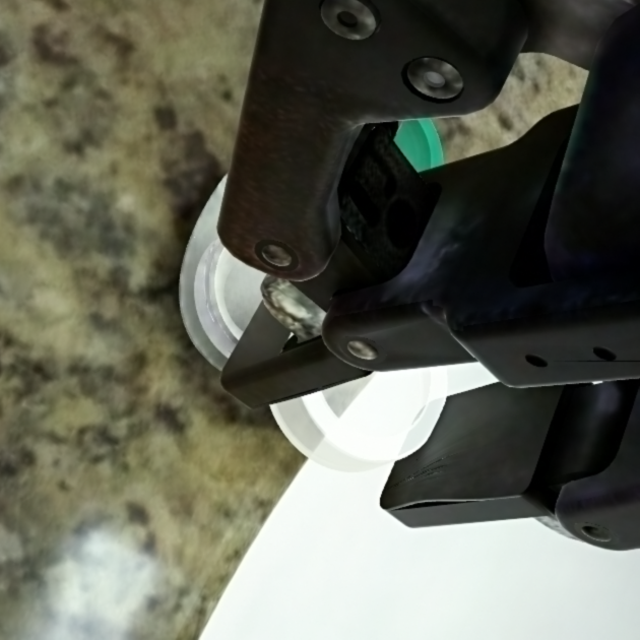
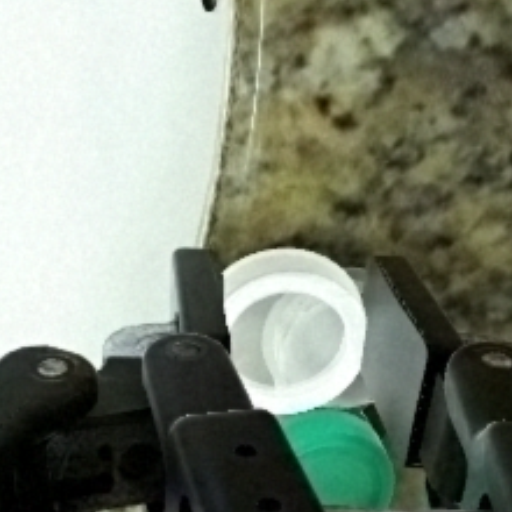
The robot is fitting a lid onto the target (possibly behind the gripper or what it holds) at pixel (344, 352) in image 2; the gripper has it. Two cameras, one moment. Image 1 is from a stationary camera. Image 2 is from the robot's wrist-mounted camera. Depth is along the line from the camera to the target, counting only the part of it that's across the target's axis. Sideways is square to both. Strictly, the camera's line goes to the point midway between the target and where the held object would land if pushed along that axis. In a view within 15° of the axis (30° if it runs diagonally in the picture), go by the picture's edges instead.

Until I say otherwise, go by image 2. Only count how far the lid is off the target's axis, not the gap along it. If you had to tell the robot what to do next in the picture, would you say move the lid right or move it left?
I'd say move it right.
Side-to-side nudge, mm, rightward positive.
9.7 mm
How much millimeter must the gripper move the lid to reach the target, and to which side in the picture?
9.7 mm to the right
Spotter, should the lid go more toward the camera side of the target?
No
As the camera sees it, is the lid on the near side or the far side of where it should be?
the near side
